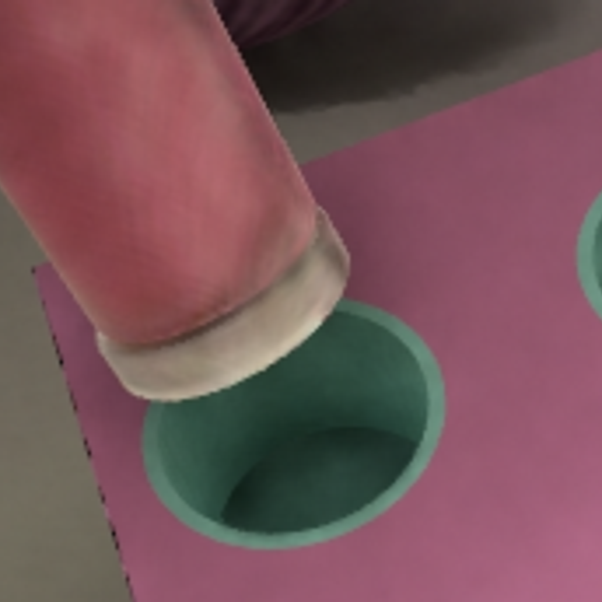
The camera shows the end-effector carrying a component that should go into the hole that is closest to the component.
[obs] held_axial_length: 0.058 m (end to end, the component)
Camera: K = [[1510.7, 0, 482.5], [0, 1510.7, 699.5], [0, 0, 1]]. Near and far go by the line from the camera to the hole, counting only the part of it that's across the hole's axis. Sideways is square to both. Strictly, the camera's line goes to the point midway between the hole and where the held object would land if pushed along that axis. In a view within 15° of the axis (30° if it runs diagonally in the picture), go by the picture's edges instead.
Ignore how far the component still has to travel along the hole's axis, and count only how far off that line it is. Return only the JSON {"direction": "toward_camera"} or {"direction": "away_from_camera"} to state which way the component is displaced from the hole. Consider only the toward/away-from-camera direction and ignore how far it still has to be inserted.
{"direction": "away_from_camera"}
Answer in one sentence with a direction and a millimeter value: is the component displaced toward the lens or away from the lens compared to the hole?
It is displaced 6.0 mm away from the lens.
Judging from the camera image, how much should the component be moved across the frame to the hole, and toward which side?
1.2 mm toward the right
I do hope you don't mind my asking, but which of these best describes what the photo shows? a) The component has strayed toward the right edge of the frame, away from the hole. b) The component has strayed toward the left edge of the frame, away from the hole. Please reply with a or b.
b
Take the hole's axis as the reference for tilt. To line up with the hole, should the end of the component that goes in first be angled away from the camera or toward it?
away
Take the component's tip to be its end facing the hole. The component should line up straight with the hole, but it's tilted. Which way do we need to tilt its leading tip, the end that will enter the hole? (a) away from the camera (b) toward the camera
a
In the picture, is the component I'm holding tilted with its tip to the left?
No
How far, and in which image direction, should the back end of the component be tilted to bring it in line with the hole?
8° to the right
